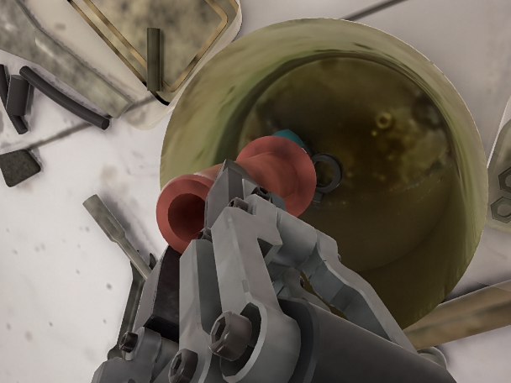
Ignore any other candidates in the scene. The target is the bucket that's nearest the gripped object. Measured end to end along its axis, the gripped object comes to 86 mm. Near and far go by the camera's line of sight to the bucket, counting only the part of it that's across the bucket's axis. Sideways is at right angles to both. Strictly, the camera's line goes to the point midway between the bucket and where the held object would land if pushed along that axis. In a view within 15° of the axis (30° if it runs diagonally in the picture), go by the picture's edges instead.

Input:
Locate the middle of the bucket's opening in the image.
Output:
(301,193)

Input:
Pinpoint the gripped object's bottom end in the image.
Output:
(274,179)

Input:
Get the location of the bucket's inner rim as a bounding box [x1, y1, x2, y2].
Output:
[161, 20, 483, 344]

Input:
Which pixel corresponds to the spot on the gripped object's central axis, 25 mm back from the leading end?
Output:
(256,187)

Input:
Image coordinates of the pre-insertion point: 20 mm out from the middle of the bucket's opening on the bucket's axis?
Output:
(289,202)

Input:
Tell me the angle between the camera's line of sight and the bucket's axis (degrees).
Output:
19

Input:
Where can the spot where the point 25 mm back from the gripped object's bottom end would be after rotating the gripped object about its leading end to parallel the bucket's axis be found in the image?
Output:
(256,188)

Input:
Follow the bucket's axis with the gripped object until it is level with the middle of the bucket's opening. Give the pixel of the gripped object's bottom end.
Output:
(276,177)

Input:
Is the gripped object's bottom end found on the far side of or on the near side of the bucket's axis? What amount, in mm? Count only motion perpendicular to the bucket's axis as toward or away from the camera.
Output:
6.8 mm to the far side

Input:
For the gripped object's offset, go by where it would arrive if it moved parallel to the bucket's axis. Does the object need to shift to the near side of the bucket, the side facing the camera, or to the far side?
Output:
near
